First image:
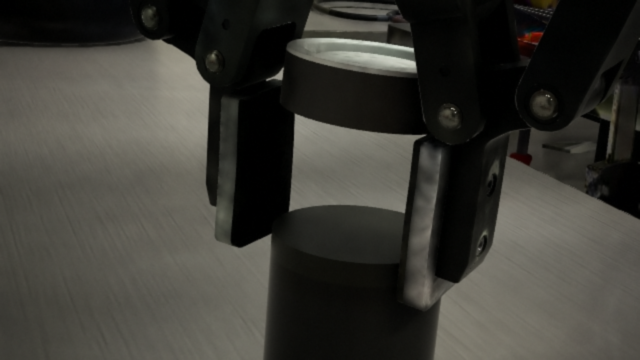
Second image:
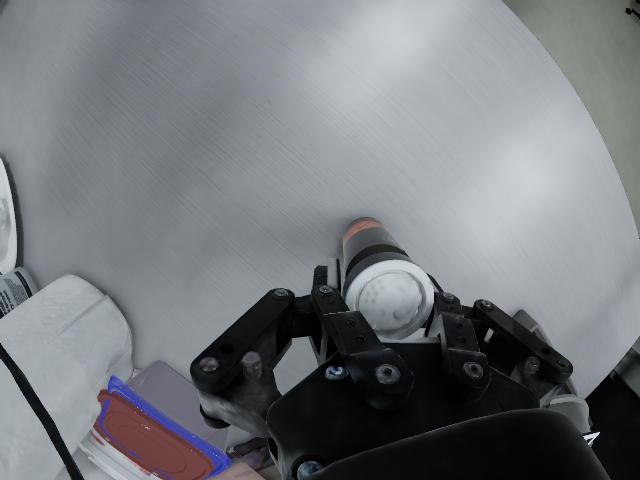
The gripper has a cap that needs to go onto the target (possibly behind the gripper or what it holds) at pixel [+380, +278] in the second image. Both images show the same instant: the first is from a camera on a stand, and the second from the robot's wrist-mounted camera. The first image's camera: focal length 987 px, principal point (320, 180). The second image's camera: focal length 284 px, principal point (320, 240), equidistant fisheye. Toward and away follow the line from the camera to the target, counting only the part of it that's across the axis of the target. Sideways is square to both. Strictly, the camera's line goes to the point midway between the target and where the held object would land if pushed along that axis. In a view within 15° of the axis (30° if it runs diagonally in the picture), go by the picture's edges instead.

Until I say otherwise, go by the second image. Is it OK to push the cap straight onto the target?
Not yet. Tilt the cap's rear end 3 degrees left, pivoting on its leading end. Shift the cap 4.5 mm farther from the camera. Then push it straight on.

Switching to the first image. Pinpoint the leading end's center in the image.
(368, 111)

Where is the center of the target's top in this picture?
(359, 231)

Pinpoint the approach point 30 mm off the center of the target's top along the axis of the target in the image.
(370, 103)

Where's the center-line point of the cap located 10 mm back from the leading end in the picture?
(374, 67)

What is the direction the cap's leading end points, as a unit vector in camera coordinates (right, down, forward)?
[-0.12, 0.95, 0.28]

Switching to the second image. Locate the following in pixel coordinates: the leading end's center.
(384, 292)

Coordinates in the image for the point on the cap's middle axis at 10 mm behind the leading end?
(389, 302)

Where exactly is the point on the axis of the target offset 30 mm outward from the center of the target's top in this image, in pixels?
(389, 303)

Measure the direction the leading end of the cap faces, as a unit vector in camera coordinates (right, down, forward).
[0.01, -0.24, 0.97]

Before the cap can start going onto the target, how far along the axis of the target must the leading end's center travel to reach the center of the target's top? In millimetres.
27.2 mm

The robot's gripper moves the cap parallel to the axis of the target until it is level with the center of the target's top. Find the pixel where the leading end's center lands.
(377, 271)

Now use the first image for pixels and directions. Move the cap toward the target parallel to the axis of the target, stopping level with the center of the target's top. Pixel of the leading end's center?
(359, 225)
